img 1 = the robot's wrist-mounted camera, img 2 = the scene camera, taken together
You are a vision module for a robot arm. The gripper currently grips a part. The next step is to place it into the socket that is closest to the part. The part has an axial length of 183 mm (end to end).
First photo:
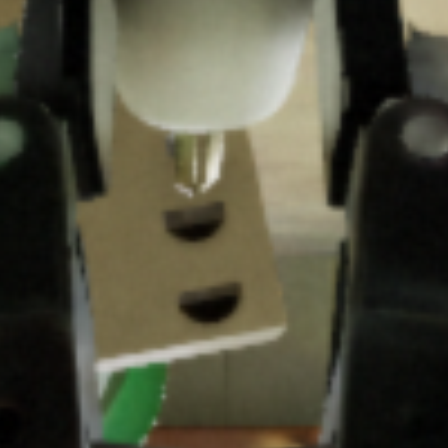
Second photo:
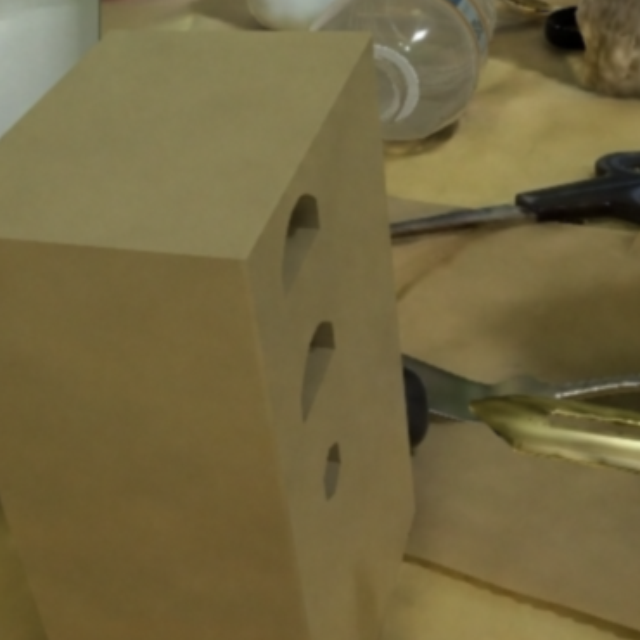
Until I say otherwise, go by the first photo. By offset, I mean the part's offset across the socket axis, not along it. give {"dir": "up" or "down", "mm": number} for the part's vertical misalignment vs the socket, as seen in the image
{"dir": "up", "mm": 3.5}
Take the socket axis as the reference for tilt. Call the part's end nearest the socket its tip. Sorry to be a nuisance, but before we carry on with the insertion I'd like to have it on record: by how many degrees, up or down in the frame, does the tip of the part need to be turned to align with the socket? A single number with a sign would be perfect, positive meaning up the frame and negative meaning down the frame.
+4°
